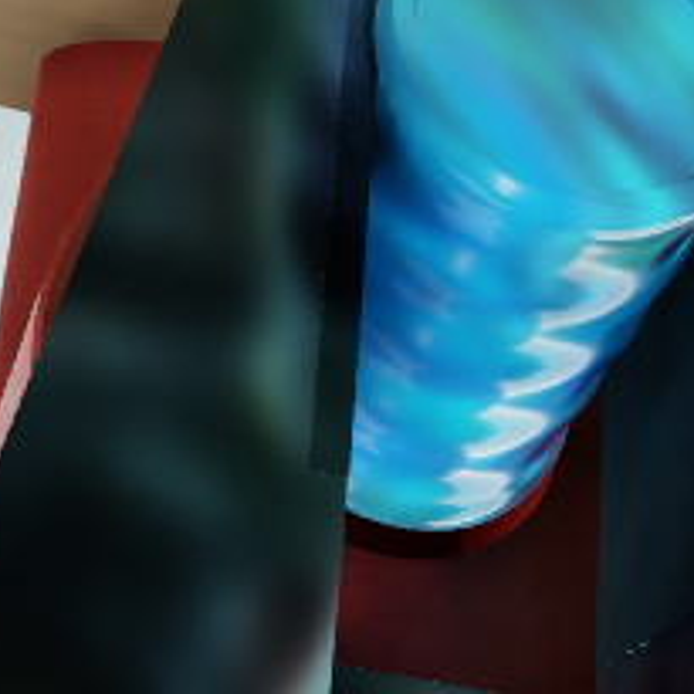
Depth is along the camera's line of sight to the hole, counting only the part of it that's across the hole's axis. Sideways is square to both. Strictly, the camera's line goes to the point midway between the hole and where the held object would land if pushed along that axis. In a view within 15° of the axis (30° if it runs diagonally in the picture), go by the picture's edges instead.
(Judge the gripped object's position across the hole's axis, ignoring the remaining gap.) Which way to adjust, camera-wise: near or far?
Far.

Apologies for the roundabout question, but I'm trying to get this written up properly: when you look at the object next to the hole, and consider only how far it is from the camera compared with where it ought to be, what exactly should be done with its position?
Move it farther from the camera

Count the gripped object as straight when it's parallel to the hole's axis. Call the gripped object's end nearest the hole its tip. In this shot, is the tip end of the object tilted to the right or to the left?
It's tilted to the right.

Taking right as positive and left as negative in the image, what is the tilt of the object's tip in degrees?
2.3°

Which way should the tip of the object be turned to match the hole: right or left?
Left
